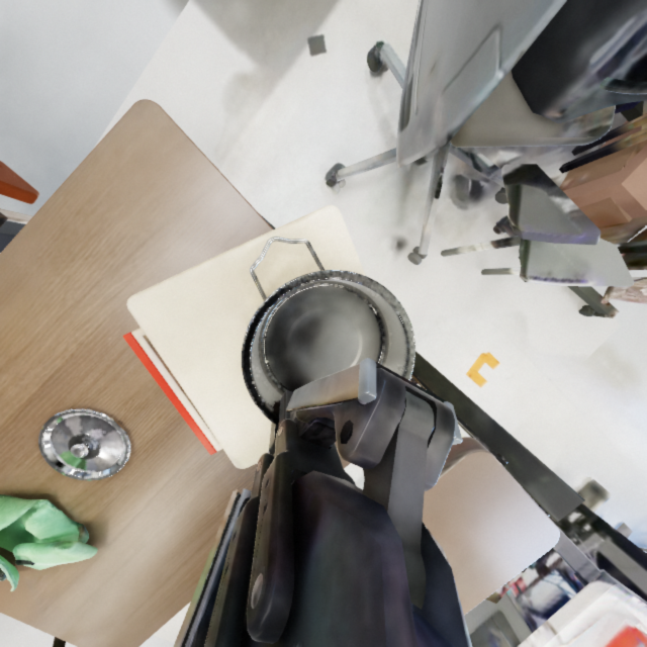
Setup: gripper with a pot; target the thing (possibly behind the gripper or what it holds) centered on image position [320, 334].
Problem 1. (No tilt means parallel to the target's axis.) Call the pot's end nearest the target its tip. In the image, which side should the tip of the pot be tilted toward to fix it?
Right
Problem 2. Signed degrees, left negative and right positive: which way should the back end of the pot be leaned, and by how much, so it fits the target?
-3°
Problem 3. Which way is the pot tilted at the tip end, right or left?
Left
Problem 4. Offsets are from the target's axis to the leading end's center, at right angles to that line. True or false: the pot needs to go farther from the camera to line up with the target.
False
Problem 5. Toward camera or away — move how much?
7.7 mm toward the camera.
